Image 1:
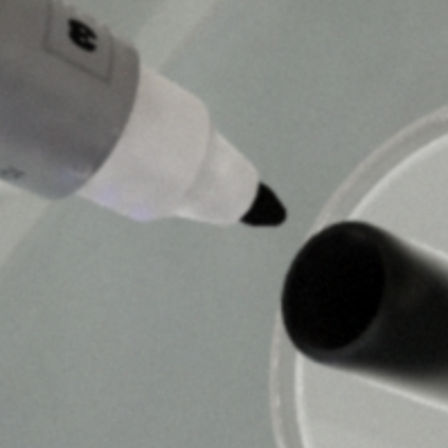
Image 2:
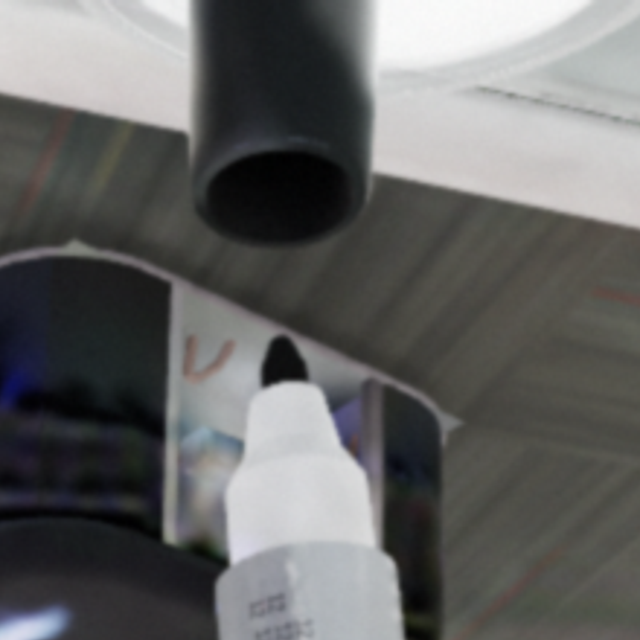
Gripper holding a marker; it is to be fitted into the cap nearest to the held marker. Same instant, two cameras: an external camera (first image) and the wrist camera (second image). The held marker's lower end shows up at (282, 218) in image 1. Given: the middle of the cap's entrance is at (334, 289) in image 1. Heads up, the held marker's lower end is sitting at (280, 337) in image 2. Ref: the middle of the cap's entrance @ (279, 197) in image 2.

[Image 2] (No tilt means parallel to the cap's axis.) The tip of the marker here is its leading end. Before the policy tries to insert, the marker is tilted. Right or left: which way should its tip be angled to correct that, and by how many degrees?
Right, 6 degrees

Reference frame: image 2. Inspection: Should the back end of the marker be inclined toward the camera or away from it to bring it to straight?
The back end should be inclined 2° toward the camera.

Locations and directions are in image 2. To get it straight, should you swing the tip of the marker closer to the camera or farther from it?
farther

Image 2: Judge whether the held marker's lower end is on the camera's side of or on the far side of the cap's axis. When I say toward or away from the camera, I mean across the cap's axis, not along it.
Far side

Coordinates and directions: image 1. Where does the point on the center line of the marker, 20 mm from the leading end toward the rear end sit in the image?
(120, 135)

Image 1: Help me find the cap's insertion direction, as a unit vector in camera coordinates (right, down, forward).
[0.62, 0.25, 0.75]

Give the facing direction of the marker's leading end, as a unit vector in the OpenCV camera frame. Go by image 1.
[0.66, 0.32, 0.68]

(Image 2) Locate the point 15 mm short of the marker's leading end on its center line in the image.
(295, 486)

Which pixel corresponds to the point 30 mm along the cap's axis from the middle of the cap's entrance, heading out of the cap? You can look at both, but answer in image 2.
(275, 492)

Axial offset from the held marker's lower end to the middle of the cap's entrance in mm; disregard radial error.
11.6 mm

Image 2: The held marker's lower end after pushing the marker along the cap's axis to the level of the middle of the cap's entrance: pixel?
(281, 229)

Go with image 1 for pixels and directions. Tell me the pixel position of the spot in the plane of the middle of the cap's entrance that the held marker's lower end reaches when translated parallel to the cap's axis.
(354, 250)

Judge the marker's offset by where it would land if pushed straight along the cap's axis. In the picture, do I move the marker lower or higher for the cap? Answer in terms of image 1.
Move it lower in the picture.

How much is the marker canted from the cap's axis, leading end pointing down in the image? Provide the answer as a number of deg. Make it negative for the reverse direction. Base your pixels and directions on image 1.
+3
